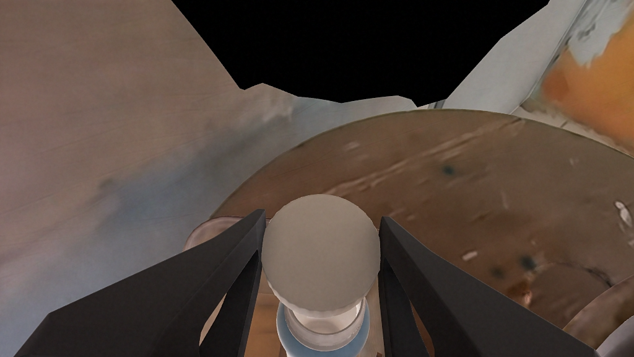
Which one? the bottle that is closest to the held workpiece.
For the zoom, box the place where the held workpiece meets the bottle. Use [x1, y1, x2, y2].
[220, 157, 420, 357]
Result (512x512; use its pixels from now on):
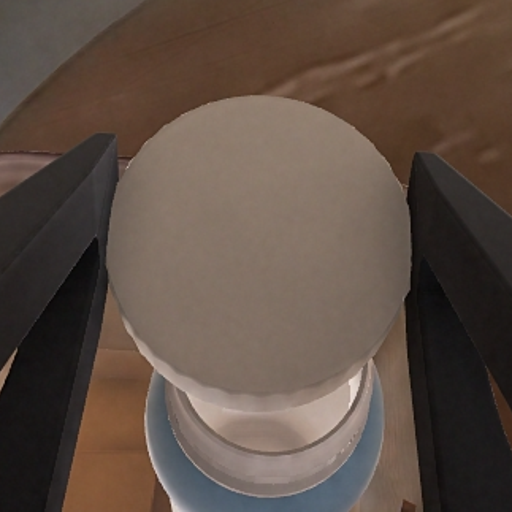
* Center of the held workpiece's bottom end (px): (257, 262)
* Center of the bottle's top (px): (271, 353)
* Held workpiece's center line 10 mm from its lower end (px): (259, 240)
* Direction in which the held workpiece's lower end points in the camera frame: [-0.01, 0.48, 0.88]
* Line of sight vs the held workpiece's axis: 17 degrees
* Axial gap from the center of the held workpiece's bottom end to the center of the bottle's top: 34.4 mm
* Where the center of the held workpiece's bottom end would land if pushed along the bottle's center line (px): (252, 339)

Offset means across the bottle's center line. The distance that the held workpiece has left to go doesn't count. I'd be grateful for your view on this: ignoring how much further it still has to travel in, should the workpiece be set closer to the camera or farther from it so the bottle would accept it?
closer

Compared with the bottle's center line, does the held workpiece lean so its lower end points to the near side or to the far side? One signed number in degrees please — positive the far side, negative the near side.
6

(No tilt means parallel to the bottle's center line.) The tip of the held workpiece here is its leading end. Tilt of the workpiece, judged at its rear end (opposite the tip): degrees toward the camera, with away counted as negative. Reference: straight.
6°

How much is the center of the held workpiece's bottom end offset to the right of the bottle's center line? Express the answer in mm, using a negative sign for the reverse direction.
-3.4

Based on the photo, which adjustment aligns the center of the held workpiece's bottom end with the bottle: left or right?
Right
